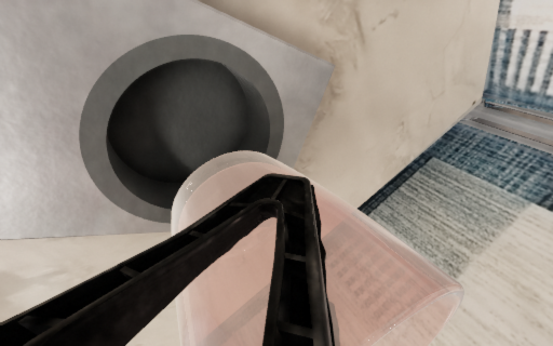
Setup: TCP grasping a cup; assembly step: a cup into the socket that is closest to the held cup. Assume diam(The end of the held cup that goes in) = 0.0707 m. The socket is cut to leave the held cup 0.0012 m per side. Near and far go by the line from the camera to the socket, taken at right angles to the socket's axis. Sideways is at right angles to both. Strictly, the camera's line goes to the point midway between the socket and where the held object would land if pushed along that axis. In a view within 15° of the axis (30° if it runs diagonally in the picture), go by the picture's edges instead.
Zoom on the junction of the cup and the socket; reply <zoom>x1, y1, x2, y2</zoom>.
<zoom>0, 0, 330, 330</zoom>
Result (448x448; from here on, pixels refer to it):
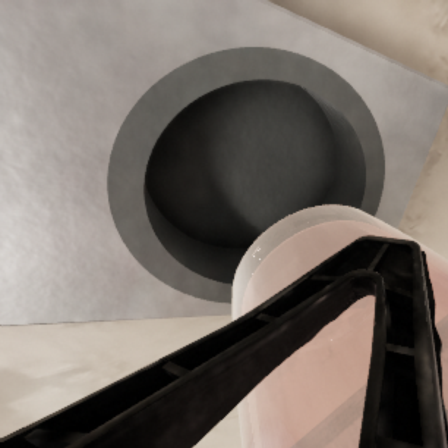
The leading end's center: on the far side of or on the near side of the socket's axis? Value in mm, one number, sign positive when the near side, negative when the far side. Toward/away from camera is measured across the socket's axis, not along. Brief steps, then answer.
Leading end at (315,274), socket at (271,195)
Gap along the axis ≈ 8.7 mm
Pushed straight in, it lands at (307,262)
Its miss has a component of 75.3 px to the far side
Scale that way ≈ 2.26 px/mm
Offset = 75.3 / 2.26 = 33.3 mm
Answer: -33.3
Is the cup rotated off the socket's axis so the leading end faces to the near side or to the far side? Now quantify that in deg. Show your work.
If it were straight, the cup would be seen about 42° from end-on
It's seen about 44° from end-on
Its back end leans 44 - 42 = 2° to the far side, so its leading end points to the near side
Answer: 2° to the near side
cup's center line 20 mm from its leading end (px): (337,309)
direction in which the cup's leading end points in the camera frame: [-0.49, -0.51, 0.71]
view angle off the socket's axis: 28°
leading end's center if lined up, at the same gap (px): (279,206)
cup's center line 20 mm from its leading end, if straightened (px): (337,307)
